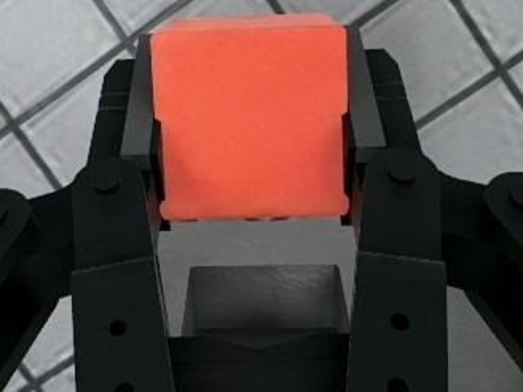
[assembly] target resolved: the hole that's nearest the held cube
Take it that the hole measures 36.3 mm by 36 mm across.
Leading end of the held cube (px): [253, 191]
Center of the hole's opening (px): [265, 311]
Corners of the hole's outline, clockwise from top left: [190, 266], [338, 264], [358, 368], [176, 368]
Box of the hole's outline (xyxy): [176, 264, 358, 368]
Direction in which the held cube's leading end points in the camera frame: [0.04, 0.99, 0.16]
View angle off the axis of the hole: 53 deg
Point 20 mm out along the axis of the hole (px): [263, 233]
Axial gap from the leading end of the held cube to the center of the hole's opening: 30.1 mm
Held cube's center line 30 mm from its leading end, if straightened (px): [249, 54]
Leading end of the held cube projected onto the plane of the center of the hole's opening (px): [257, 311]
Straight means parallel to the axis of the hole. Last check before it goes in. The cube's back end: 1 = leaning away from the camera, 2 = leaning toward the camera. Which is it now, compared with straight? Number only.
1
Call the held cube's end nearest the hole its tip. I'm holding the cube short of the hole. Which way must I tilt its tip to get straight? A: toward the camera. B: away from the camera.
B
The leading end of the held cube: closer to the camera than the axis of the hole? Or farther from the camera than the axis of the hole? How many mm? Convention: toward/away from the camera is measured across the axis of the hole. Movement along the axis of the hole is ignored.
0.0 mm
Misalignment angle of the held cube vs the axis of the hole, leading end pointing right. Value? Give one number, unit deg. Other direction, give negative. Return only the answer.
0
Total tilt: 11 deg
